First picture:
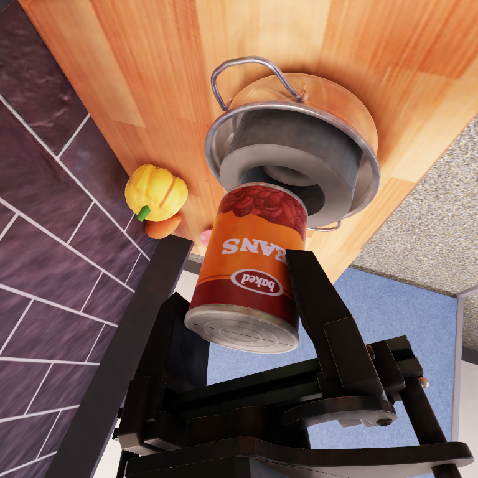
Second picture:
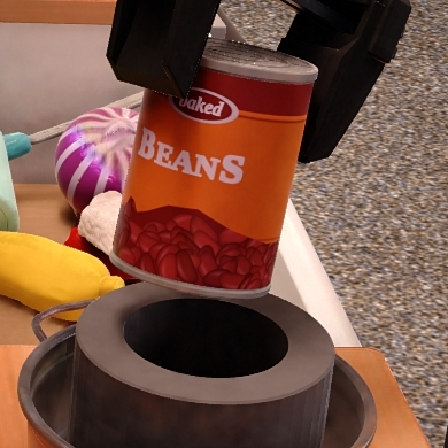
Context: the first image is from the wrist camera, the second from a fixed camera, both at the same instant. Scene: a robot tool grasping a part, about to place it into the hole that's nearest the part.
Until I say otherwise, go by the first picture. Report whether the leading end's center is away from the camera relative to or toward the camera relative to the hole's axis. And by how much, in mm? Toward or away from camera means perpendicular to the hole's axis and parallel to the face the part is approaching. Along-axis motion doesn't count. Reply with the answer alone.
Toward, 3 mm
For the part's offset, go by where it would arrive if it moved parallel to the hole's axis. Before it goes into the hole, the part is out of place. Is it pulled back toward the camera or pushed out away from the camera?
Pulled back
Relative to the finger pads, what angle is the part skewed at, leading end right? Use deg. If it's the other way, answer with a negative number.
+18
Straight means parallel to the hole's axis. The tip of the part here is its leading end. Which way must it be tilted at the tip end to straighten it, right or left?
right
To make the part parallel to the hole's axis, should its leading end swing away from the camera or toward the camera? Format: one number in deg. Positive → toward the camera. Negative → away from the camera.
+12
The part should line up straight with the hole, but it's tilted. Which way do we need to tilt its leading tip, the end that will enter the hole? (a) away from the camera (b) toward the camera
b
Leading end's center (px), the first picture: [262, 214]
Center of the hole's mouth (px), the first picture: [281, 194]
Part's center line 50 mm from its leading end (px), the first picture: [245, 307]
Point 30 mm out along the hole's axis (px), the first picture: [265, 243]
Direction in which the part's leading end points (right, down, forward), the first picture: [0.19, -0.80, 0.56]
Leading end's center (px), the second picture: [189, 273]
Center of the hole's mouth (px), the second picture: [205, 336]
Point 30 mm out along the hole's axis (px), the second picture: [216, 237]
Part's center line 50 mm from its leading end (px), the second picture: [227, 94]
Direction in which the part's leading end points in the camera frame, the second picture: [-0.19, 0.95, 0.24]
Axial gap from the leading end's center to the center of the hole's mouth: 17 mm
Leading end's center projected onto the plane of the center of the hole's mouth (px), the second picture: [183, 329]
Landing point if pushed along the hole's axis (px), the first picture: [272, 187]
